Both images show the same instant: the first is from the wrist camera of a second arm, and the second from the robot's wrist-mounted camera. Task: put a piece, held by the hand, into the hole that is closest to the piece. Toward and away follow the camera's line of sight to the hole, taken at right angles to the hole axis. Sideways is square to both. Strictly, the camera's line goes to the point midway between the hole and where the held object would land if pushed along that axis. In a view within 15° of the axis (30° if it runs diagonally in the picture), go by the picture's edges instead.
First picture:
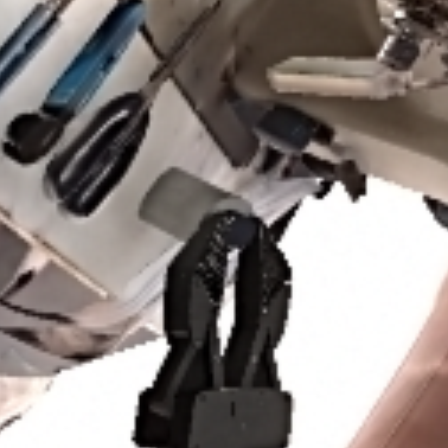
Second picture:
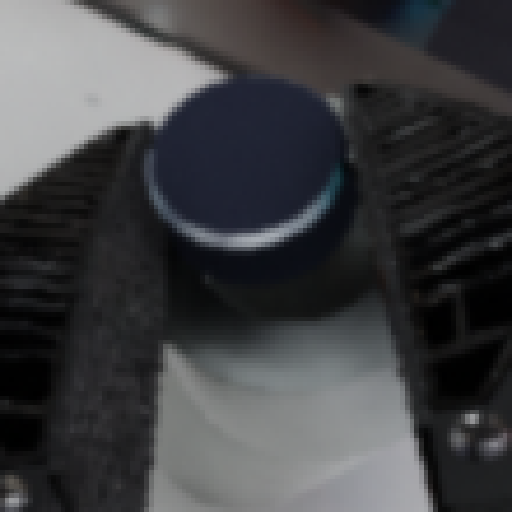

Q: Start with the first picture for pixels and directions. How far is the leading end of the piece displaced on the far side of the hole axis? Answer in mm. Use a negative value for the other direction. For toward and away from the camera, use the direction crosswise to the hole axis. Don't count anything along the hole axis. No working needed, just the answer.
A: -4
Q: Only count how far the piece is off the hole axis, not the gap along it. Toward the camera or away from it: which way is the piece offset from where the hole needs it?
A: Toward
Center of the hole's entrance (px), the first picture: [226, 226]
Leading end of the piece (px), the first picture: [228, 226]
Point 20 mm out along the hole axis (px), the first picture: [244, 235]
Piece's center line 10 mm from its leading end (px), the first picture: [237, 231]
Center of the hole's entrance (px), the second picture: [294, 233]
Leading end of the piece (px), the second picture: [260, 204]
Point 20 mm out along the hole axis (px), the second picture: [270, 155]
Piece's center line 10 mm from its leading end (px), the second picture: [248, 165]
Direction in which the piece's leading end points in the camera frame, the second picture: [0.25, 0.51, 0.82]
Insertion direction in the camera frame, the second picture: [0.26, 0.53, 0.81]
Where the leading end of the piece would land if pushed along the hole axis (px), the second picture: [268, 227]
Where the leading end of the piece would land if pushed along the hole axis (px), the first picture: [222, 224]
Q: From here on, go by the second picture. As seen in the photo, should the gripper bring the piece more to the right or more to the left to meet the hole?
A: It should bring it more to the right.
